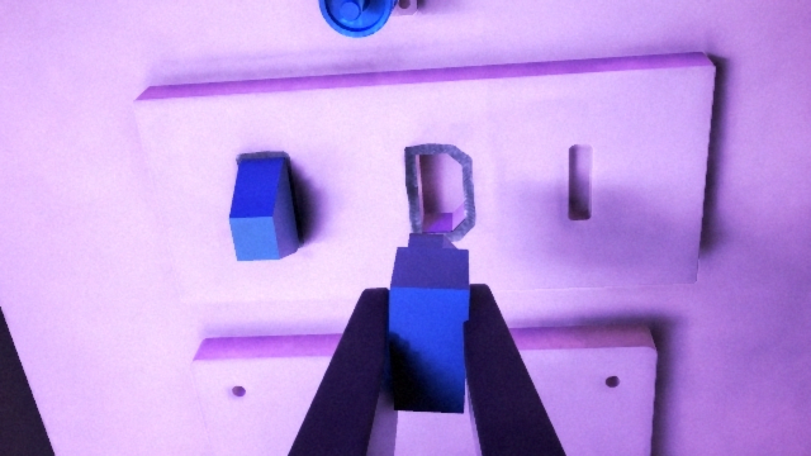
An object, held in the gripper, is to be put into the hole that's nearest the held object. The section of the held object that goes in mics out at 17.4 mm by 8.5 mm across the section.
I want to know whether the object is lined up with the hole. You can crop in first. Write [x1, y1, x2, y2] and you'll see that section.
[250, 126, 580, 456]
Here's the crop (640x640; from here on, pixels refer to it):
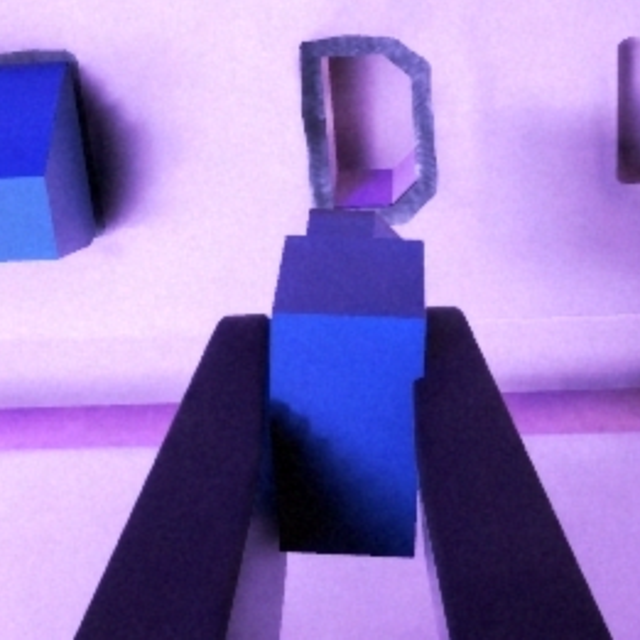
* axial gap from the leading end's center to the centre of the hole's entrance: 34.3 mm
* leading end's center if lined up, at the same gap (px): [359, 296]
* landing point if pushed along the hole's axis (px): [366, 135]

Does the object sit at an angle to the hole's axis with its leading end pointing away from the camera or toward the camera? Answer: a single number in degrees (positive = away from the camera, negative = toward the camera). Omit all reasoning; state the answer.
7
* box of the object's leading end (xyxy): [306, 208, 404, 385]

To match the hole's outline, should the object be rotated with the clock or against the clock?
against

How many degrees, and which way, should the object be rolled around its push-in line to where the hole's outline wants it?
5° counterclockwise.
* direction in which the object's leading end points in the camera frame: [0.06, -0.36, 0.93]
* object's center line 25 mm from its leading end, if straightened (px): [343, 469]
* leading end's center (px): [354, 299]

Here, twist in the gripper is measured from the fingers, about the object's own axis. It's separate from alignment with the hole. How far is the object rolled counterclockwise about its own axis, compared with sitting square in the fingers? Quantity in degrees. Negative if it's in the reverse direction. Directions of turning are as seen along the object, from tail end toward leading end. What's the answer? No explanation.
-5
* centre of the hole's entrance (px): [370, 133]
